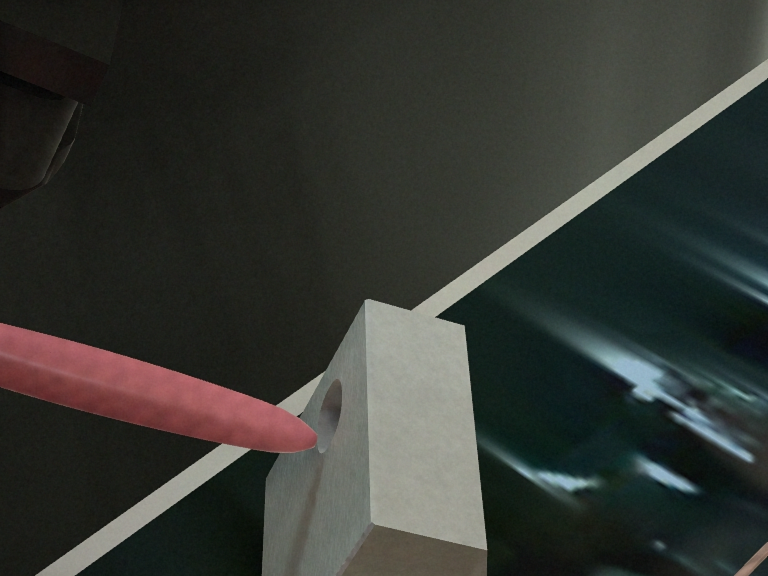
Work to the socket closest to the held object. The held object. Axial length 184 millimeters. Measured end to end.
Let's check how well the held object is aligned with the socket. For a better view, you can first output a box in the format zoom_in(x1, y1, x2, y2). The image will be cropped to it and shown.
zoom_in(150, 376, 350, 576)
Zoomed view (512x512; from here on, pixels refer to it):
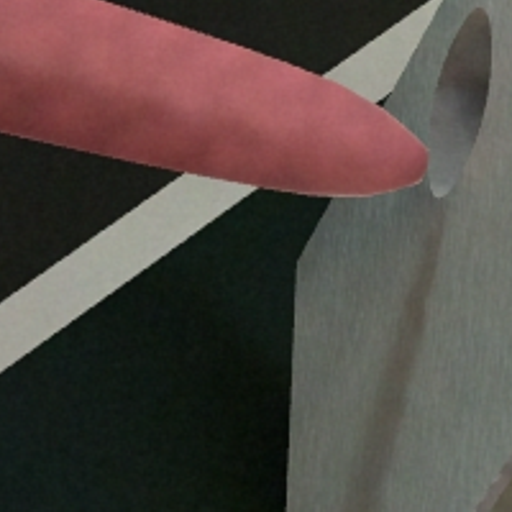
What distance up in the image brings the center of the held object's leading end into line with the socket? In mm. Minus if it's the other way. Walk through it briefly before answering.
Leading end at x=422, y=165, socket at x=459, y=101
Gap along the axis ≈ 2.4 mm
Pushed straight in, it lands at x=453, y=173
Its miss has a component of 70.5 px down in the image
Scale that way ≈ 13.69 px/mm
Offset = 70.5 / 13.69 = 5.1 mm
Answer: 5.1
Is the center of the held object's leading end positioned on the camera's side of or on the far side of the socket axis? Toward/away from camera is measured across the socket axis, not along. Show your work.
Leading end at x=422, y=165, socket at x=459, y=101
Gap along the axis ≈ 2.4 mm
Pushed straight in, it lands at x=453, y=173
Its miss has a component of 11.6 px towards the camera
Scale that way ≈ 3.67 px/mm
Offset = 11.6 / 3.67 = 3.2 mm
Answer: camera's side
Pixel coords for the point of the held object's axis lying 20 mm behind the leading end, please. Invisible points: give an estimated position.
x=161, y=95
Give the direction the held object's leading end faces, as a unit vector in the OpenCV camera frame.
[0.92, 0.28, 0.29]
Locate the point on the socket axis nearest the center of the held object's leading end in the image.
x=429, y=94
